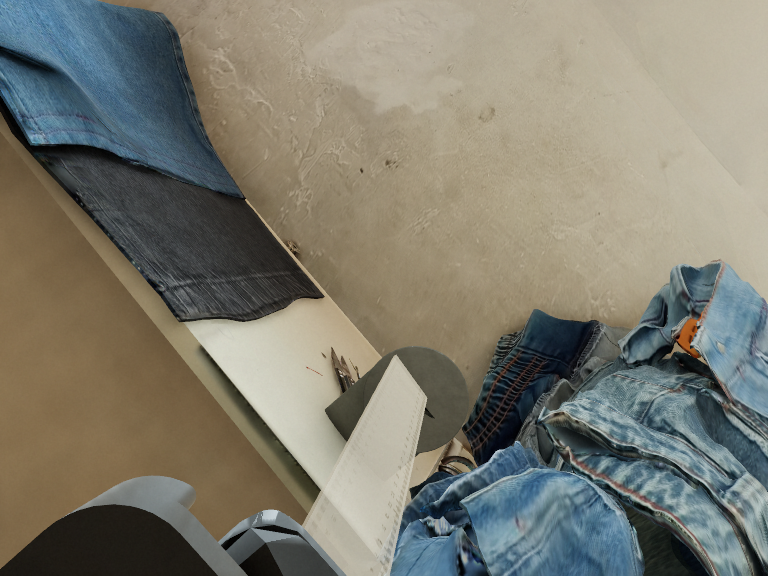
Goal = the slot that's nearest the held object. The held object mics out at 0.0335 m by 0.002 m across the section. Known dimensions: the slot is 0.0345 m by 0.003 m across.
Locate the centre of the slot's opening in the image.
(415,399)

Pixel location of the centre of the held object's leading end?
(410,377)

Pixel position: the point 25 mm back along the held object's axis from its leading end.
(407,385)

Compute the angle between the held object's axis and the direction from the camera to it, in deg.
13

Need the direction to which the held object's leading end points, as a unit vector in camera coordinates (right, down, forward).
[0.11, -0.09, 0.99]

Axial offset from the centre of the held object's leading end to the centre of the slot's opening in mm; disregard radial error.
Can't tell exactly from nearly end-on: roughly 3 to 50 mm. A side view would settle it.

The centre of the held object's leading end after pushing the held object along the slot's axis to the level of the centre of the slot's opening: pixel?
(410,375)

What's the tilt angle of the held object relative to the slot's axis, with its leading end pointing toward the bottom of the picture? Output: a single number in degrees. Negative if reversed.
-10

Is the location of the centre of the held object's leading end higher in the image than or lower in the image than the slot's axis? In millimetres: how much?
15.0 mm higher

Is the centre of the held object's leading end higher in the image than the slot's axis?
Yes

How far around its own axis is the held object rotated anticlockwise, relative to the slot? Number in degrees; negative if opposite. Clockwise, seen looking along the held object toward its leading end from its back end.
-5

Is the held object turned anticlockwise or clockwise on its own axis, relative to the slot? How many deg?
5° clockwise

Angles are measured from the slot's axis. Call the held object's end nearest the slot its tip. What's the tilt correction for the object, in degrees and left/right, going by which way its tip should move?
4° left

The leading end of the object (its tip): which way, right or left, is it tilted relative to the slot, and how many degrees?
Right, 4°
